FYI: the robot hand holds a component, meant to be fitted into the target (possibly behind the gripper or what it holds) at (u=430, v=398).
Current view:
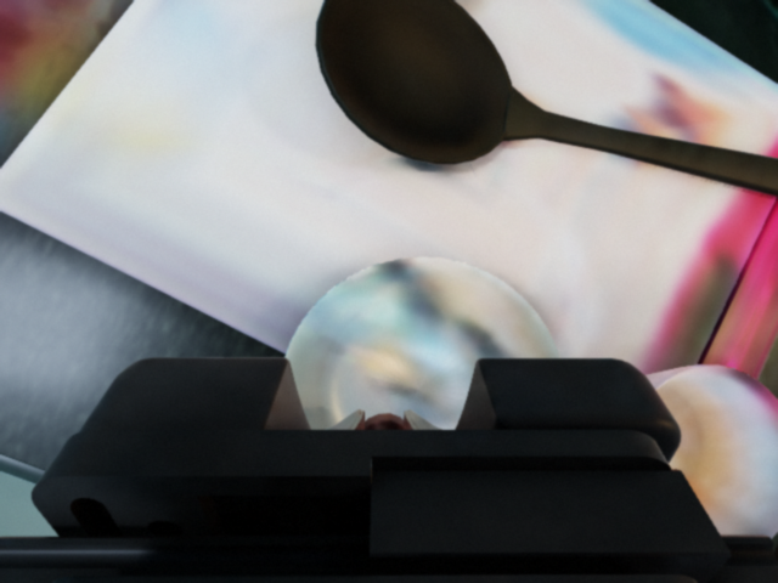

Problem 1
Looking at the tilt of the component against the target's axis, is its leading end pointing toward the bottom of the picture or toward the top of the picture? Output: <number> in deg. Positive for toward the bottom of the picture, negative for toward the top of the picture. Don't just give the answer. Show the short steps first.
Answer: Leading end at (383, 439)
10 mm back along its center line: (387, 450)
If it were straight, that would be at (387, 447)
The difference has a component of 2.4 px toward the bottom of the picture
At about 2.91 px/mm, that's 2.4 / 2.91 = 0.8 mm
Its back end leans asin(0.8 / 10) = 5° that way, so its leading end points toward the top of the picture
Final answer: -5
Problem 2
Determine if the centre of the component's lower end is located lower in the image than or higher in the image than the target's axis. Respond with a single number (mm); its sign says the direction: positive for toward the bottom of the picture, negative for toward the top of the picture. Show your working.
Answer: Leading end at (383, 439), target at (430, 398)
Gap along the axis ≈ 7.3 mm
Pushed straight in, it lands at (381, 434)
Its miss has a component of 34.8 px toward the bottom of the picture
Scale that way ≈ 2.59 px/mm
Offset = 34.8 / 2.59 = 13.4 mm
Final answer: 13.4
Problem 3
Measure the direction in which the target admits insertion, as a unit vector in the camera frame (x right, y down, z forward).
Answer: [-0.15, 0.05, 0.99]
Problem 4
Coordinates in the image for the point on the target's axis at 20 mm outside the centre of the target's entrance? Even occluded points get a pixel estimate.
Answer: (444, 408)
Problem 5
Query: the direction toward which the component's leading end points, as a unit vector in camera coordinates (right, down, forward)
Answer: [-0.14, -0.03, 0.99]
